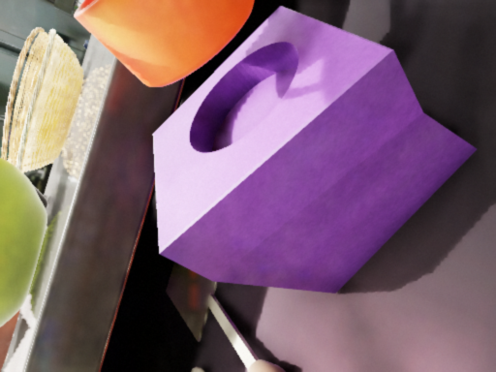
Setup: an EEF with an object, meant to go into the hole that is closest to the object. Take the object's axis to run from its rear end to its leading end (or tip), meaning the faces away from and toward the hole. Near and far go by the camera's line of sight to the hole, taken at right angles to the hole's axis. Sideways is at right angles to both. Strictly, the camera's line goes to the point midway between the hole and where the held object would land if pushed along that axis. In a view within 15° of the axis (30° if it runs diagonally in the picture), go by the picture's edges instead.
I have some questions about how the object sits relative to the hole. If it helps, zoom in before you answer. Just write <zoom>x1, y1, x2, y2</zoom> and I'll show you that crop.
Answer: <zoom>110, 0, 400, 290</zoom>
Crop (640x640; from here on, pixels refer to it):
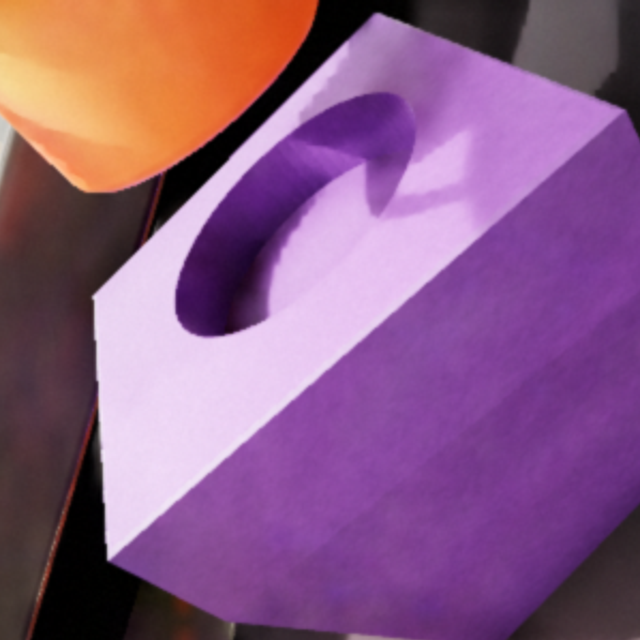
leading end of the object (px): [193, 89]
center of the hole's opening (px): [283, 210]
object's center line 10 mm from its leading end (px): [158, 41]
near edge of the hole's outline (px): [334, 268]
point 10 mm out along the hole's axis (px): [249, 173]
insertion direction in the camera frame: [0.63, 0.52, 0.58]
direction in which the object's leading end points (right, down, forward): [0.52, 0.56, 0.64]
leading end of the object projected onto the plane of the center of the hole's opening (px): [278, 182]
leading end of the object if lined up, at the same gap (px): [193, 114]

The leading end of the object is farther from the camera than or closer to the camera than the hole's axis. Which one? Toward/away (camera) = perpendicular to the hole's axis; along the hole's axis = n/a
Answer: farther

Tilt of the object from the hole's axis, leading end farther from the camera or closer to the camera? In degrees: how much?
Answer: 3 degrees farther
